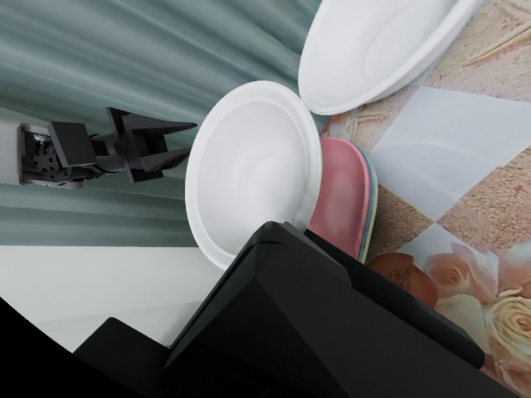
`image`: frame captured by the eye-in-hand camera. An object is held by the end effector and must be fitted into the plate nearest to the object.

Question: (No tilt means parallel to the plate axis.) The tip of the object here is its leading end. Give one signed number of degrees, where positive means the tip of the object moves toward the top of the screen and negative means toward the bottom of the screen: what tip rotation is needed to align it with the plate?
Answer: -2

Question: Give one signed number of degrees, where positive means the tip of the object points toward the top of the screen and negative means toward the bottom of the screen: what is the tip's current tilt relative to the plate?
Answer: 2

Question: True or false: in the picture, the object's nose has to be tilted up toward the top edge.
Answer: False

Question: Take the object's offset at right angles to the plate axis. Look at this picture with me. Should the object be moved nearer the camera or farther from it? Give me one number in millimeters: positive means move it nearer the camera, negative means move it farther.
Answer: +5.1 mm

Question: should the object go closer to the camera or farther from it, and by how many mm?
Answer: closer to the camera, 5.1 mm

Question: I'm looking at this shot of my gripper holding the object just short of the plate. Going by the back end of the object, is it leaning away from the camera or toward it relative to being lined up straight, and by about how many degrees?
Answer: Toward the camera, 21°

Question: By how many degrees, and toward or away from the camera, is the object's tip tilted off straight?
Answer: 21 degrees, away from the camera.

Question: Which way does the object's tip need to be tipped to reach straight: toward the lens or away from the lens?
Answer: Toward the lens, by 21°.

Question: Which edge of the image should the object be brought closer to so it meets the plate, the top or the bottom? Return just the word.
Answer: bottom
